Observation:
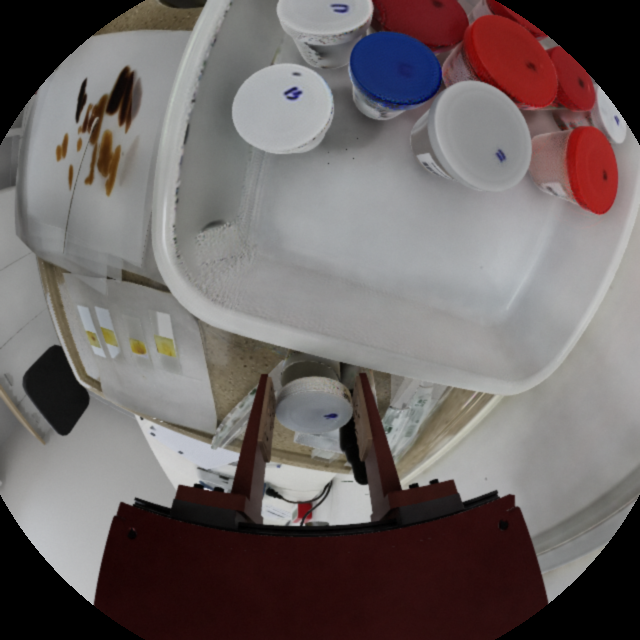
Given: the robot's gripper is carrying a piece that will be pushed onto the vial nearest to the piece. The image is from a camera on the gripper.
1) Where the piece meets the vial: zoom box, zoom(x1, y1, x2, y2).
zoom(250, 320, 380, 450)
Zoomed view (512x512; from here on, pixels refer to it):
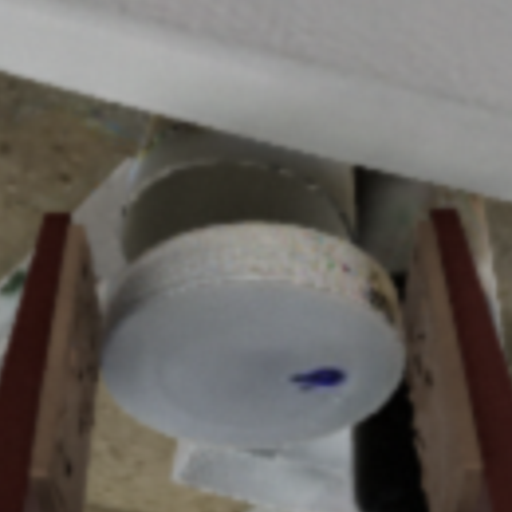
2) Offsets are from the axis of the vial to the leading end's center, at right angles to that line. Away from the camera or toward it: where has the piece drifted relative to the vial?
Toward it
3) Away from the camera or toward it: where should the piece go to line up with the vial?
Away from it
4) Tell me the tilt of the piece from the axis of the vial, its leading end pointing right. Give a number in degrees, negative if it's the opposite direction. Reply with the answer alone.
-5
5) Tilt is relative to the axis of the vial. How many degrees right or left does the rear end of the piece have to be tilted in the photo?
5° left.
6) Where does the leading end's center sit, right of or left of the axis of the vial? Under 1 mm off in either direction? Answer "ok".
right
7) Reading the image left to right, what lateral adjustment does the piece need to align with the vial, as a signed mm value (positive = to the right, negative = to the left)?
-3.6 mm
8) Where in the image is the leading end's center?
(251, 321)
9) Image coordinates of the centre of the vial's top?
(235, 248)
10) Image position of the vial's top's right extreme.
(355, 260)
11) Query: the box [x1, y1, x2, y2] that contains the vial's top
[116, 159, 355, 323]
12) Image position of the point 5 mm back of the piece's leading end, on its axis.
(252, 348)
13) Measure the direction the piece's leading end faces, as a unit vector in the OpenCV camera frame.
[-0.04, -0.56, 0.83]
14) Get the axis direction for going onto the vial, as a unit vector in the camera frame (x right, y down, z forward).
[0.05, -0.53, 0.85]
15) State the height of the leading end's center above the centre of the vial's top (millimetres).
19.5
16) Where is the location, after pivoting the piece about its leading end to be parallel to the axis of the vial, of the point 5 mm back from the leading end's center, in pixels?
(249, 347)
